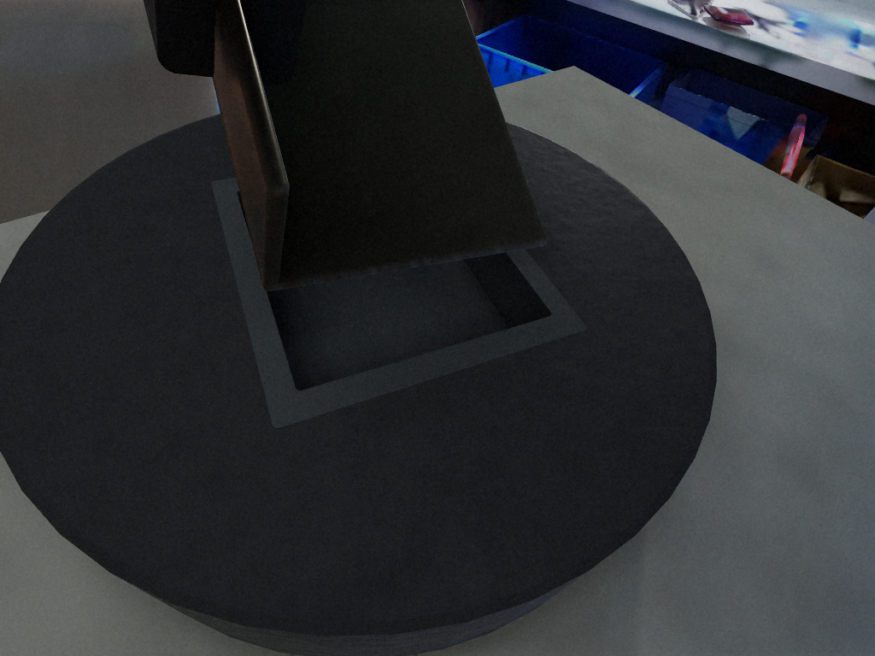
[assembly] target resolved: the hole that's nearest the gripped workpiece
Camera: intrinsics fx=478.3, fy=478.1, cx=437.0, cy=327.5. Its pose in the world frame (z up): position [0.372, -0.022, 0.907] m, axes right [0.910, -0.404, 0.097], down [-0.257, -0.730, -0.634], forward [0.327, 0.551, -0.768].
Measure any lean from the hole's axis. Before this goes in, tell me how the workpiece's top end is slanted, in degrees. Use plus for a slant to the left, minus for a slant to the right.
-13°

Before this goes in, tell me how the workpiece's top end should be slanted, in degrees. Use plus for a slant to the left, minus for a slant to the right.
+13°

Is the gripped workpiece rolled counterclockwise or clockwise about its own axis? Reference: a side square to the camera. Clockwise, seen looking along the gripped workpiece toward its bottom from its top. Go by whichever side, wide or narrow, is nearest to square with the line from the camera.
Counterclockwise

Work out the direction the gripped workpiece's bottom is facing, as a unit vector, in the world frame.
[-0.08, 0.45, -0.89]

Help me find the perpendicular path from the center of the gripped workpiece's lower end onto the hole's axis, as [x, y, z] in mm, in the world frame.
[2.1, -0.7, 0.0]

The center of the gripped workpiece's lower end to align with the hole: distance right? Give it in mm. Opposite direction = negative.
+2.2

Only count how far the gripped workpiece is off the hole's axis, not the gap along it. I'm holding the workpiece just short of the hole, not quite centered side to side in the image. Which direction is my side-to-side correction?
Rightward.

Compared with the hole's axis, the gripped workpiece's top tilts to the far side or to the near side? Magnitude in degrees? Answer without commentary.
Near side, 24°

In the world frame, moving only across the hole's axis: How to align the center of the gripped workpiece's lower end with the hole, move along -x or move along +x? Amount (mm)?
+x, 2.1 mm

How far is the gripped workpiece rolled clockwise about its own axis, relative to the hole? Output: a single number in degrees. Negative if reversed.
+1

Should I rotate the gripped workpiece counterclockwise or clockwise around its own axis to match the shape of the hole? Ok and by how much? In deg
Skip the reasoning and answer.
Counterclockwise, 1°

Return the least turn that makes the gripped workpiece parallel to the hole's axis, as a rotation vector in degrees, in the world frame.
[-26, -5, 0]
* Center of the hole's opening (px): [383, 248]
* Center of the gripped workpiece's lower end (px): [375, 116]
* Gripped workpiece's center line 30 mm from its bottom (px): [411, 11]
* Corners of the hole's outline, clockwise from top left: [236, 191], [436, 160], [553, 315], [296, 391]
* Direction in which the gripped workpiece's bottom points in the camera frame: [-0.34, 0.26, 0.90]
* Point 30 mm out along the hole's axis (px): [384, 162]
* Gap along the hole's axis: 42.4 mm
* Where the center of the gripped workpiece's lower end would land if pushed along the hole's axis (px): [376, 248]
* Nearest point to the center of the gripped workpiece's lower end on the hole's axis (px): [384, 117]
